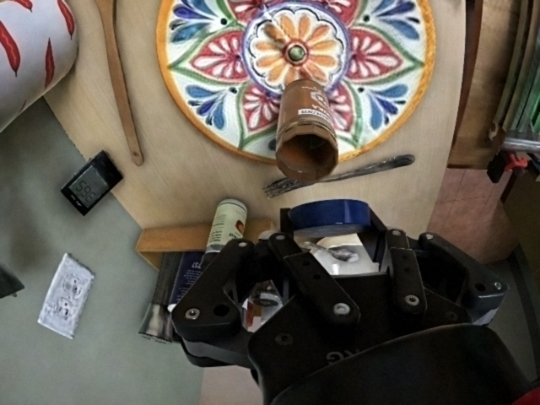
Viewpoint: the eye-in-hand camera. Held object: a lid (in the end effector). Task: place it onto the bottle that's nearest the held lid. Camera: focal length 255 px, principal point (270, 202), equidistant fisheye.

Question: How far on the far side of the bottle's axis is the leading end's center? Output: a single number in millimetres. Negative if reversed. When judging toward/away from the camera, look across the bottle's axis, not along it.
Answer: +11.9
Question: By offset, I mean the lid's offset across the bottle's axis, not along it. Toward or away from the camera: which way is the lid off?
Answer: Away from the camera
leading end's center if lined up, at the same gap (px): (308, 198)
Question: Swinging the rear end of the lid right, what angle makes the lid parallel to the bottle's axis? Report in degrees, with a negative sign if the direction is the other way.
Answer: -1
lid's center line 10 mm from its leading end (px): (329, 226)
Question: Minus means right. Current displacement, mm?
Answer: -11.6 mm
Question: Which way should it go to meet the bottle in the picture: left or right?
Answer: Left
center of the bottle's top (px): (307, 159)
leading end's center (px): (328, 210)
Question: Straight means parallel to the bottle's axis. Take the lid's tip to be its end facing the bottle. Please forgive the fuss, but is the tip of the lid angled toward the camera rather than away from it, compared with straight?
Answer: Yes
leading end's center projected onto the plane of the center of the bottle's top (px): (324, 171)
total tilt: 27 deg
